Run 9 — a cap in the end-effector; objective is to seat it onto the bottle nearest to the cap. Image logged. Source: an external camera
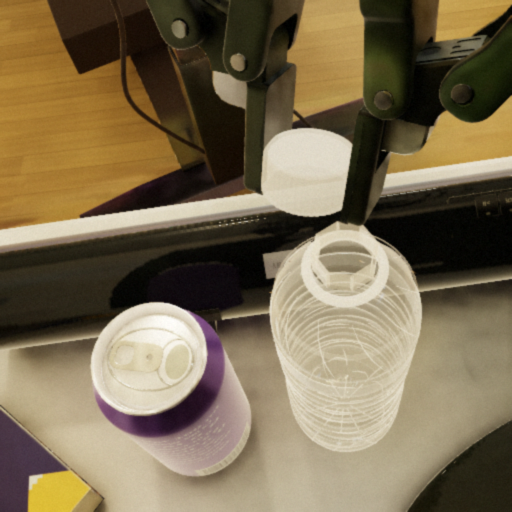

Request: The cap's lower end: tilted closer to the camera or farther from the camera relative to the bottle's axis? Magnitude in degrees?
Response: 18° closer
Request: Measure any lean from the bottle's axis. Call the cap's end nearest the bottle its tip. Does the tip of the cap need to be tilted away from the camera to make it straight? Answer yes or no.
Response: yes
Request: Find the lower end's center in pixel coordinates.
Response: [307, 188]
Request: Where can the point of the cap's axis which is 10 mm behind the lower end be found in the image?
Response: [310, 161]
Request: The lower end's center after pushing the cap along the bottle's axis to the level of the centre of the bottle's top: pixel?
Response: [311, 238]
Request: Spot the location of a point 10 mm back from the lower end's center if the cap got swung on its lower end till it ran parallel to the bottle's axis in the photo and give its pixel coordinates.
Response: [305, 168]
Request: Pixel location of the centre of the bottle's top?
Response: [345, 249]
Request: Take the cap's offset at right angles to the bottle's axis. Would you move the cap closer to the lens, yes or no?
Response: Yes
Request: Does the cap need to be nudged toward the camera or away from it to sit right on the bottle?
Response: Toward it
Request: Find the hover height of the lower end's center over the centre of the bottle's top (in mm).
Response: 30.1
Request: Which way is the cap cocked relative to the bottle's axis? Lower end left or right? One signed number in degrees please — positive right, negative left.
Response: -8
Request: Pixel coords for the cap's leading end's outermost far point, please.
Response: [305, 162]
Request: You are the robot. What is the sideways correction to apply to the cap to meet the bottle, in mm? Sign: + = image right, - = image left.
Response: +11.5 mm
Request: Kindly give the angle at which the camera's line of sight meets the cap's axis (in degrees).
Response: 55
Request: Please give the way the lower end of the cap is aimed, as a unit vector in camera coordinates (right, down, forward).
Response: [-0.02, 0.74, 0.67]
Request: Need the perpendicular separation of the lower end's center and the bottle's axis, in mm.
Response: 12.5
